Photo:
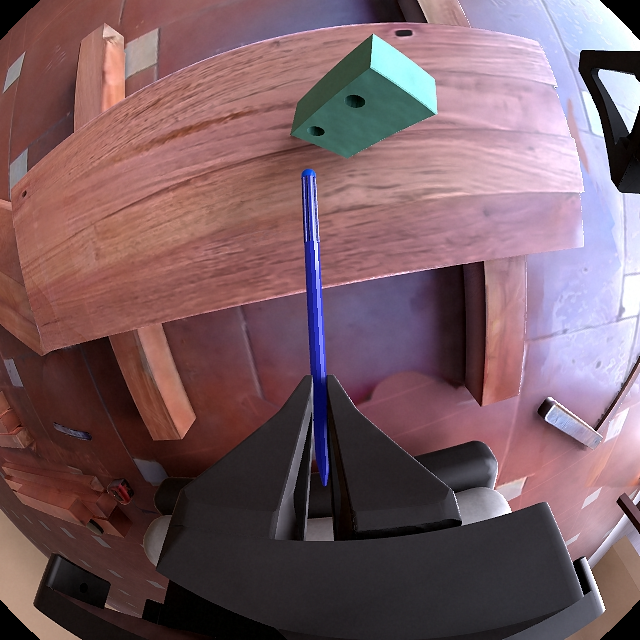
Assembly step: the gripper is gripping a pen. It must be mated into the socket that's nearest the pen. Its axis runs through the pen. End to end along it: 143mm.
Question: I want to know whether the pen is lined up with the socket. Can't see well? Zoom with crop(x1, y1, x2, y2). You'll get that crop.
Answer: crop(200, 80, 360, 240)
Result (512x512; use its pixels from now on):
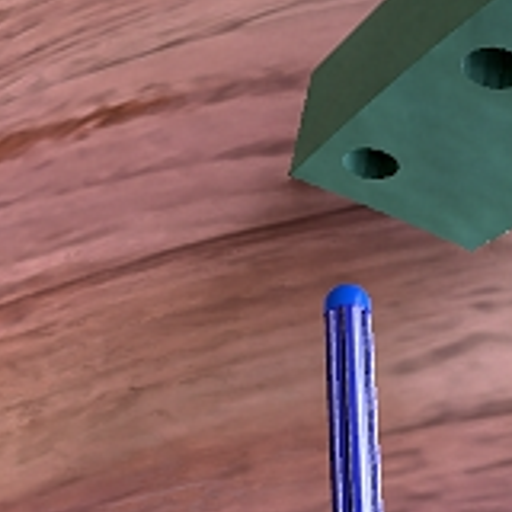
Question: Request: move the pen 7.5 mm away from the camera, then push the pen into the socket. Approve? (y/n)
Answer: No. Tilt the pen's tail end 10° left and 7° away from the camera, pivoting on its leading end. Then make that move, and push it straight in.
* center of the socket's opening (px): (370,164)
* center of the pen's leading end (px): (346,293)
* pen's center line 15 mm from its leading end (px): (350,379)
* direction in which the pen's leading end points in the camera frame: [-0.05, -1.00, 0.08]
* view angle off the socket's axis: 55°
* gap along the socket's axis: 29.8 mm
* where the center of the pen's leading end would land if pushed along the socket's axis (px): (373,138)
